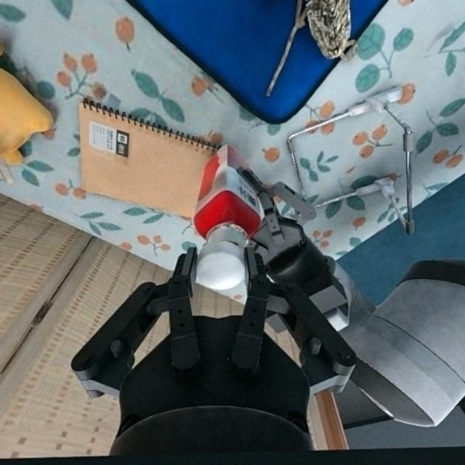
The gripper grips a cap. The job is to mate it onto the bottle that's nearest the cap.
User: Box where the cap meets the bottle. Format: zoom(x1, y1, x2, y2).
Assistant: zoom(180, 200, 280, 300)
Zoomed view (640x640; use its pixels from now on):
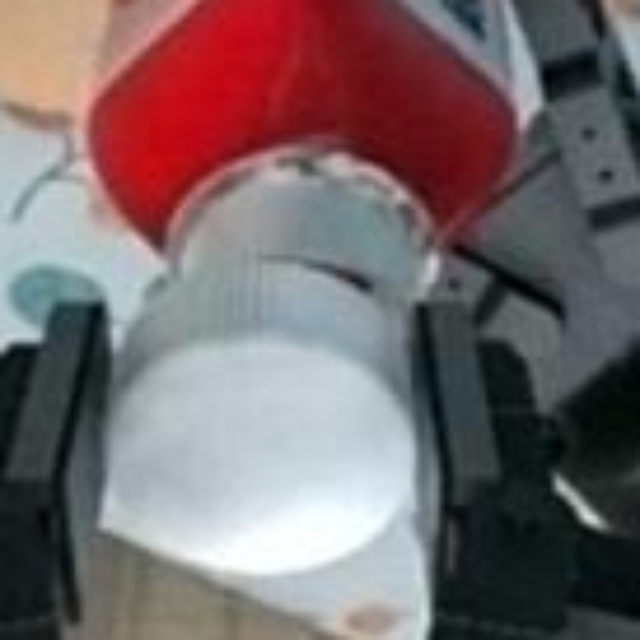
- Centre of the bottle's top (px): (300, 341)
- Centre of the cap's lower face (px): (262, 383)
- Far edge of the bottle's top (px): (298, 421)
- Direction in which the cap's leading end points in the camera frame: [-0.02, -0.52, 0.85]
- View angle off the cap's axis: 38°
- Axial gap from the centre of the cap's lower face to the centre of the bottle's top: 7.5 mm
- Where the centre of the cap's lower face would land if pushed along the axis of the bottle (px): (263, 344)

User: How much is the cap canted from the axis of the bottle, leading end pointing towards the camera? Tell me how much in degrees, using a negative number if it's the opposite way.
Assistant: -9

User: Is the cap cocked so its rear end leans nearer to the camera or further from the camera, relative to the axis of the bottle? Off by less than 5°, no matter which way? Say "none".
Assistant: Nearer

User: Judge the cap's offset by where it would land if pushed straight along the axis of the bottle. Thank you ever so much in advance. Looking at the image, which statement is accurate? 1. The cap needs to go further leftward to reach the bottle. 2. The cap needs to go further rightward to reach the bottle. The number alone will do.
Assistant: 2

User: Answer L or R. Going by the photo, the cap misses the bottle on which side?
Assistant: L
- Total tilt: 9°
